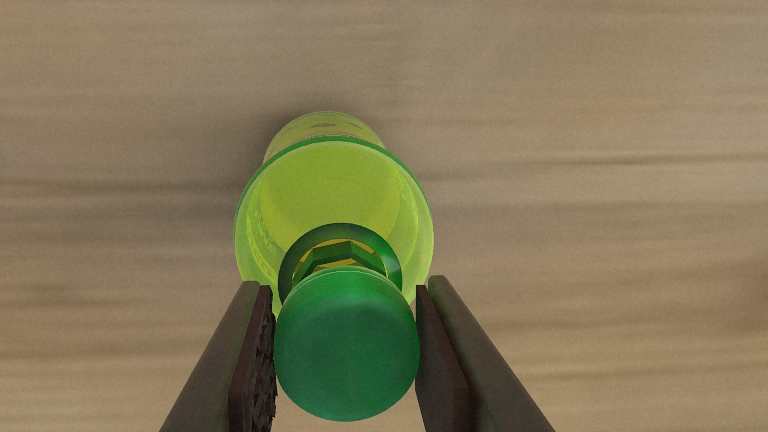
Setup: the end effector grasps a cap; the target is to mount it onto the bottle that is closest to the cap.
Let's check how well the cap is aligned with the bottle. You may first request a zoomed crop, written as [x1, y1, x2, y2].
[220, 190, 450, 420]
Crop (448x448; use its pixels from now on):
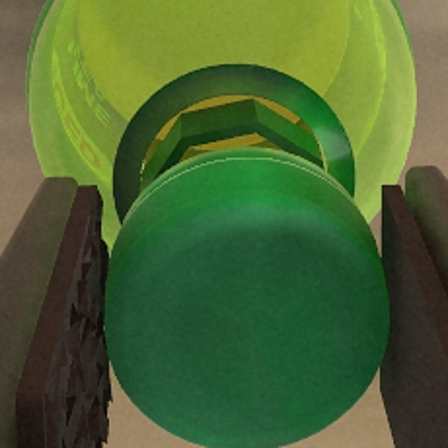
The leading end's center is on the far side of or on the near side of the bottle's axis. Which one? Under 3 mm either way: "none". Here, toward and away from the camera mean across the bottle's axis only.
none
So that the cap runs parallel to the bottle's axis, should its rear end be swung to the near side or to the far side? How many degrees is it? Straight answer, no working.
5° to the near side
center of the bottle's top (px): (238, 217)
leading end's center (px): (243, 266)
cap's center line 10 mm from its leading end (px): (247, 310)
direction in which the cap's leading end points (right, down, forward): [-0.09, -0.31, 0.95]
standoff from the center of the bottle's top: 15.1 mm
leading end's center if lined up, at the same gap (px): (244, 262)
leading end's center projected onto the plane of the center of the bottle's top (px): (238, 220)
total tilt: 5°
